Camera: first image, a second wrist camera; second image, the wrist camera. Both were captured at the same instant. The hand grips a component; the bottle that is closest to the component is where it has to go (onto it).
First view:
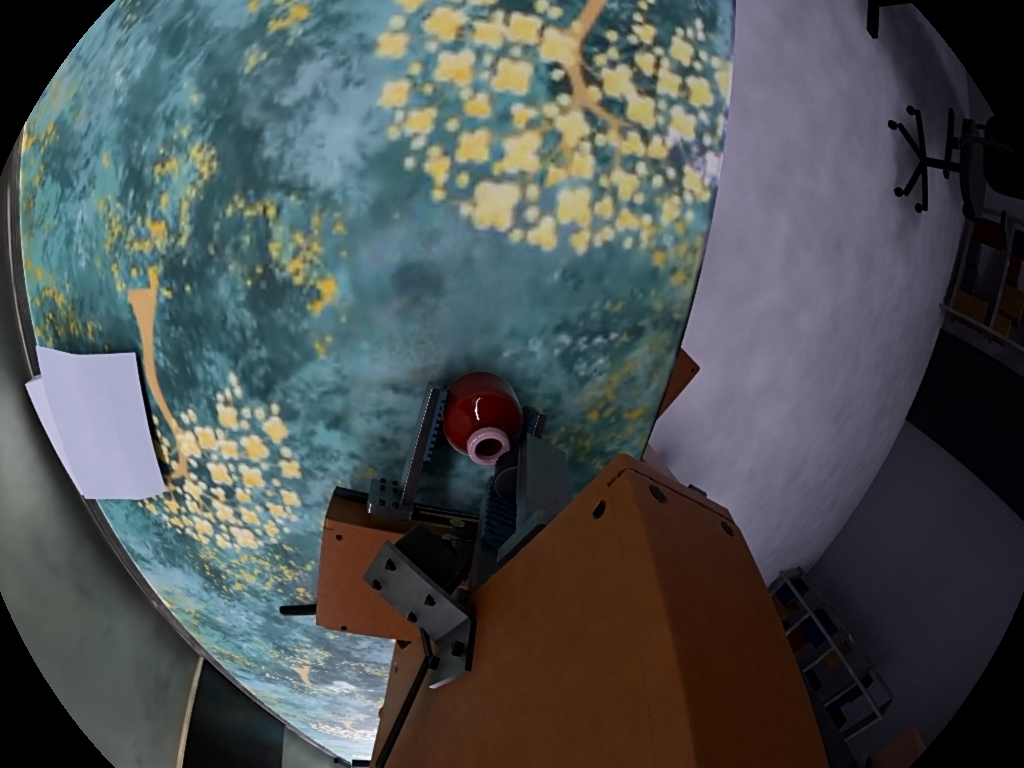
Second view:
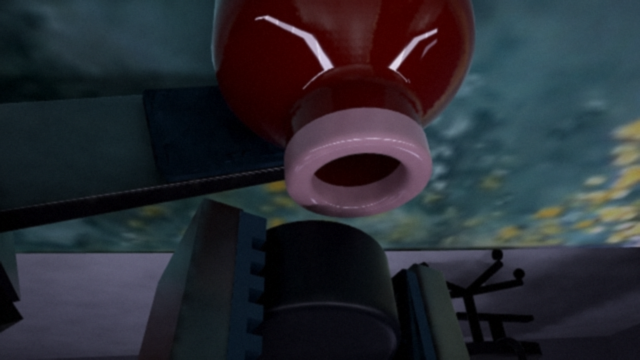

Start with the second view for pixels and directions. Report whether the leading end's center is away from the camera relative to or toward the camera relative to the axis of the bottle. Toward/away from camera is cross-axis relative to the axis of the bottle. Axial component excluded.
Away
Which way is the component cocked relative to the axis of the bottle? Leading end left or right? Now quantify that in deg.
1 degree left
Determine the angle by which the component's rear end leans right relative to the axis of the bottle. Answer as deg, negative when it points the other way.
1
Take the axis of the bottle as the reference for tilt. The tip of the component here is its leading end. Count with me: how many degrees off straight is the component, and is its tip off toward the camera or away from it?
16 degrees, away from the camera.
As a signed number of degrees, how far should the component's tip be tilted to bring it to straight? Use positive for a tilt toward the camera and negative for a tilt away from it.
+16°
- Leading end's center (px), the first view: [519, 468]
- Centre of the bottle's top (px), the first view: [489, 450]
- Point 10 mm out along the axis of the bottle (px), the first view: [492, 462]
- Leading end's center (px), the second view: [309, 273]
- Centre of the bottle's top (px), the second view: [358, 185]
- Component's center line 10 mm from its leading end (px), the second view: [312, 328]
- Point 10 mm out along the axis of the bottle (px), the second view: [366, 247]
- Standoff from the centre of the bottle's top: 7 mm
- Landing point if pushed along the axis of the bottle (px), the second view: [307, 232]
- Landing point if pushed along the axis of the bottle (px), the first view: [516, 460]
